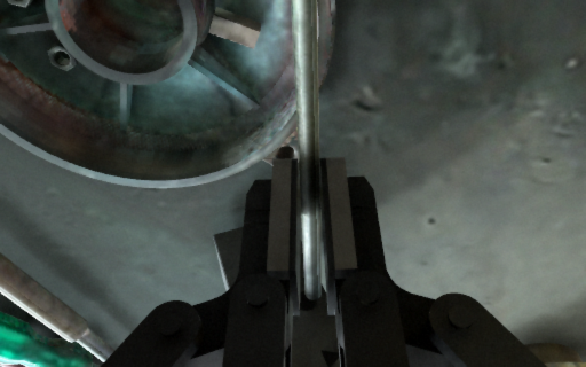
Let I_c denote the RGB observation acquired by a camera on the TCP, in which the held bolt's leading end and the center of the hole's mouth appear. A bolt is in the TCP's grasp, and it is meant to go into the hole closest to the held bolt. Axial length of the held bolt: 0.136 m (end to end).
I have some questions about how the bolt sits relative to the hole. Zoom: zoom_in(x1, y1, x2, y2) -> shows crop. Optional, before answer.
zoom_in(250, 210, 370, 330)
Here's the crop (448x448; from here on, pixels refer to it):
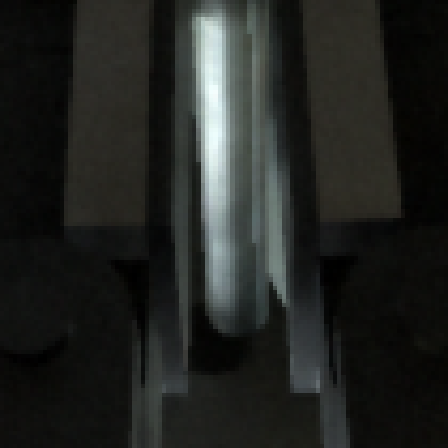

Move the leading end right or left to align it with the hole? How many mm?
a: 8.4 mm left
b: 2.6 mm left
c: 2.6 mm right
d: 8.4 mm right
b

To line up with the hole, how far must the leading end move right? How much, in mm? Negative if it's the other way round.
-2.6
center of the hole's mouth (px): [211, 337]
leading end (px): [237, 311]
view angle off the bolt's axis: 38 deg
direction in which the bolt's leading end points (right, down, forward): [0.05, 0.76, 0.64]
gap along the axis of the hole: 1.7 mm
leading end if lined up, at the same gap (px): [211, 326]
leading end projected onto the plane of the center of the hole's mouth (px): [238, 322]
